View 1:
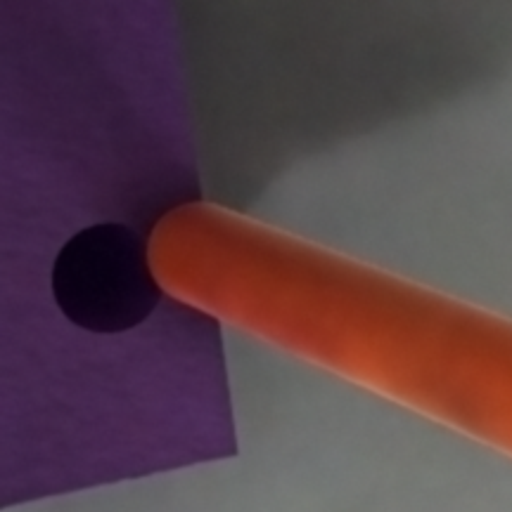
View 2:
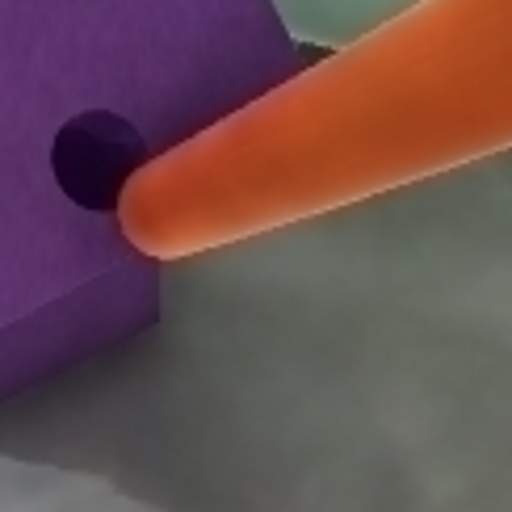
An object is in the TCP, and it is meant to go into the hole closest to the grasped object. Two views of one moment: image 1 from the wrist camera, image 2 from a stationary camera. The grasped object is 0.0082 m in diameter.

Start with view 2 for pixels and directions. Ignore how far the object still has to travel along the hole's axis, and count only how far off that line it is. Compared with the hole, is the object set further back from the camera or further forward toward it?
Further back
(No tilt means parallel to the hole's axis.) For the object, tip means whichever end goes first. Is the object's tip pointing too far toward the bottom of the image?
Yes
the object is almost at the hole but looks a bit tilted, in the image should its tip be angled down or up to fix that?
its tip should be angled up.
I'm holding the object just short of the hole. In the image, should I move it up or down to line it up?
up
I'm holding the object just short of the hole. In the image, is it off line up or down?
down
